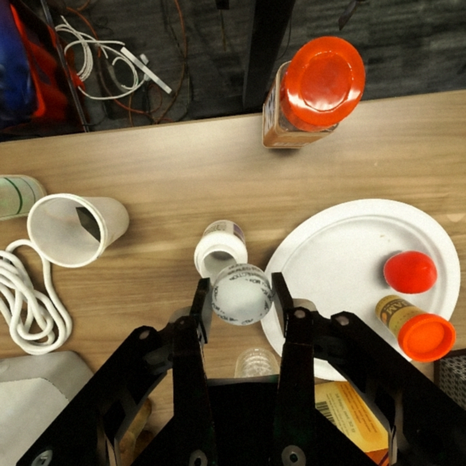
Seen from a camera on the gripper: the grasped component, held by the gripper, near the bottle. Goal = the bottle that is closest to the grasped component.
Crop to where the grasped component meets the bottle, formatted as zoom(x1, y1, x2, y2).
zoom(150, 210, 310, 370)
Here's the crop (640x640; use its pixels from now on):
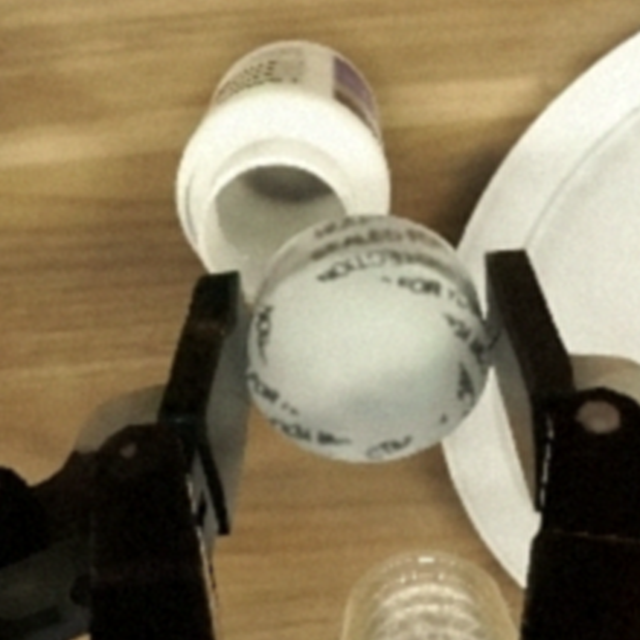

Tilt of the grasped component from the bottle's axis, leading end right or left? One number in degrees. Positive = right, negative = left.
0

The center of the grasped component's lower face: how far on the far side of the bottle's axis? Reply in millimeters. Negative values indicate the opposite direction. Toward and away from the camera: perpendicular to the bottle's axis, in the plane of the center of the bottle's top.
6.2

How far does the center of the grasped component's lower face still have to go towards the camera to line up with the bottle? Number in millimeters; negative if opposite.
6.2

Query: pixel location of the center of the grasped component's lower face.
(365, 308)

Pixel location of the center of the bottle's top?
(277, 234)

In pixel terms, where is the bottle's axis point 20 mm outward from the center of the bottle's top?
(270, 279)

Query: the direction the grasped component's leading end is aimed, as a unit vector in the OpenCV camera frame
[0.00, -0.33, 0.94]

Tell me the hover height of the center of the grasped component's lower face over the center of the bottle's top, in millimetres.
17.5 mm

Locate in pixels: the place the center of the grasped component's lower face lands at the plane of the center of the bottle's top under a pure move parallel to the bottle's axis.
(362, 266)
